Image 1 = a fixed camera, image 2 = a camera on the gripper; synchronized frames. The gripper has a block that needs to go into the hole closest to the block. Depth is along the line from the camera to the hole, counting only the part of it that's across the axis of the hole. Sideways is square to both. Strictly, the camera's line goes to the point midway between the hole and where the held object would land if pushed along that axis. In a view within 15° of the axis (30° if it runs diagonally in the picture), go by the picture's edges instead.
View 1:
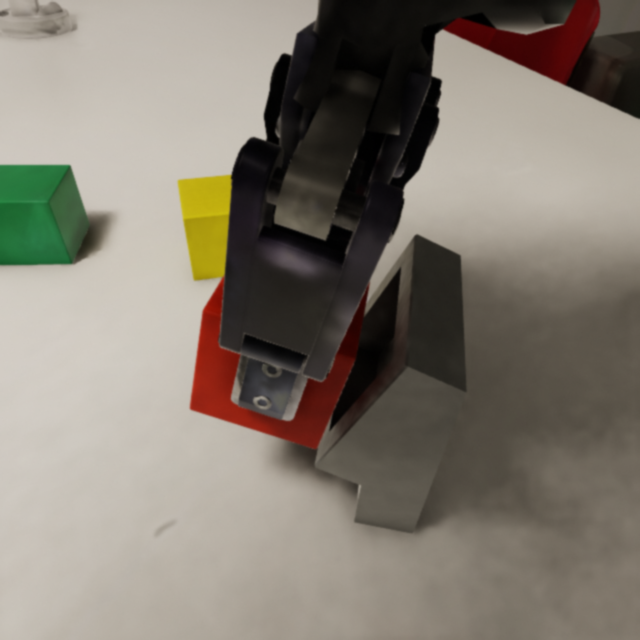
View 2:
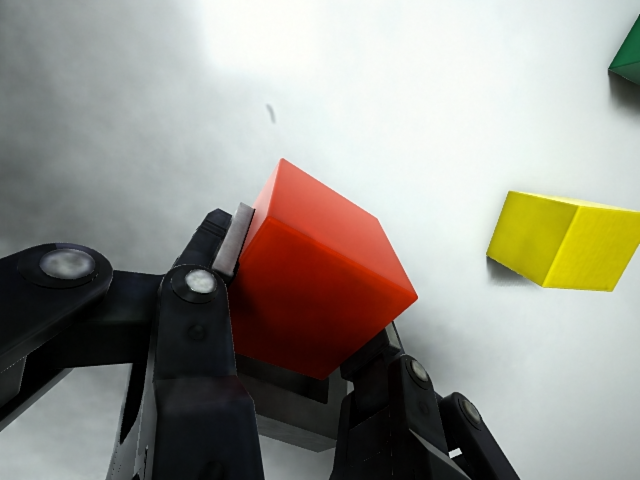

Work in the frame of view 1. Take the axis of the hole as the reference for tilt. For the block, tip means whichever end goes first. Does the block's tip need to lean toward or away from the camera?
It needs to lean away from the camera.
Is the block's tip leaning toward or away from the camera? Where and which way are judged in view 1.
It's leaning toward the camera.
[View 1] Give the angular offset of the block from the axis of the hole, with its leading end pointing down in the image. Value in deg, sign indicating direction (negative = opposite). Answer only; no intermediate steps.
-5.8
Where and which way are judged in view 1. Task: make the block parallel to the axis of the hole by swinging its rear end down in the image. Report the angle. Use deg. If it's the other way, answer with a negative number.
-5.8
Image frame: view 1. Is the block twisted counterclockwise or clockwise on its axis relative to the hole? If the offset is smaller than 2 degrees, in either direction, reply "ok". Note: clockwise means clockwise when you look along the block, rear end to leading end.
Counterclockwise
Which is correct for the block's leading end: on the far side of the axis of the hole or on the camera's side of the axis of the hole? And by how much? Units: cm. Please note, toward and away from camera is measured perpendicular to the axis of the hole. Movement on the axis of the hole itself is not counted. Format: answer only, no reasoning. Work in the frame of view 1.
0.78 cm to the camera's side
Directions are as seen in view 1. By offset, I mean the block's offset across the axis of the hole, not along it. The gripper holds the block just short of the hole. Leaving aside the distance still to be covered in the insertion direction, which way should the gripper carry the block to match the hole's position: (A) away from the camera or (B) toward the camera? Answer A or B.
A
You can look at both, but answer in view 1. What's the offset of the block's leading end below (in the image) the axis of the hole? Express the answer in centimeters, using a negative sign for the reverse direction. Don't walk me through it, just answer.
0.73
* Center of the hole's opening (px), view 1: [365, 348]
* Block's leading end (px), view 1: [345, 360]
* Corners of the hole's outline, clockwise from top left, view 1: [401, 265], [392, 359], [328, 432], [346, 341]
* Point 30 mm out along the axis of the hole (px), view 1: [295, 317]
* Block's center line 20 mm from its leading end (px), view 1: [294, 344]
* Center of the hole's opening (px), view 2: [284, 324]
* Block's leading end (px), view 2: [269, 307]
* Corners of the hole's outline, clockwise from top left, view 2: [250, 259], [335, 302], [327, 405], [204, 359]
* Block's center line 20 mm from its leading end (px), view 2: [295, 275]
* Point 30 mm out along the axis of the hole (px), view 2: [320, 288]
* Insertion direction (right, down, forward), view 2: [-0.53, 0.63, 0.57]
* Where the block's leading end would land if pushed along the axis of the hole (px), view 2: [262, 315]
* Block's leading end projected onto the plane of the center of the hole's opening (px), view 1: [362, 368]
